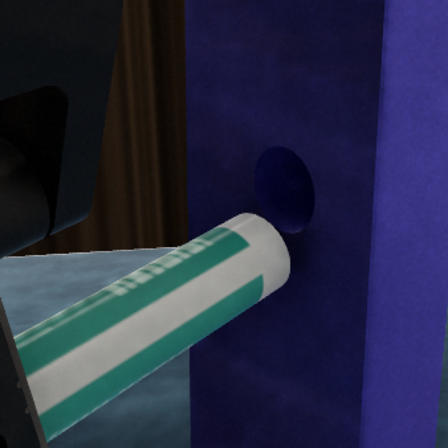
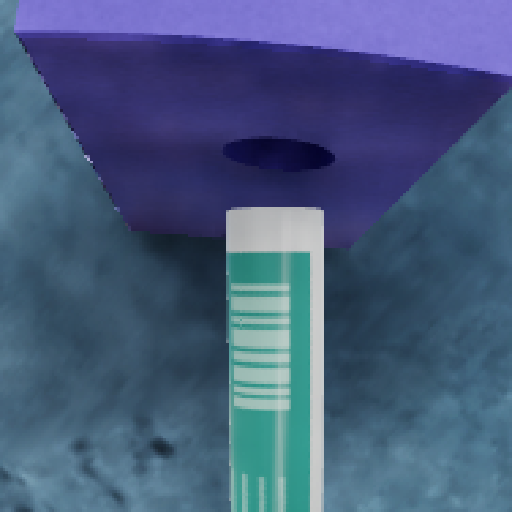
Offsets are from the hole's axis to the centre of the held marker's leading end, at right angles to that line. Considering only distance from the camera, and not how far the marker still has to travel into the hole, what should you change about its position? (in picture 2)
Move it closer to the camera
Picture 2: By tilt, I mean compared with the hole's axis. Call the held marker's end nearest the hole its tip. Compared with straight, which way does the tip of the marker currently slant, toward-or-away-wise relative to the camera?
Toward the camera
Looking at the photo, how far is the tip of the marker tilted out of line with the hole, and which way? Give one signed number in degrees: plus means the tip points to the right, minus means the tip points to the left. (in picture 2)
-5°
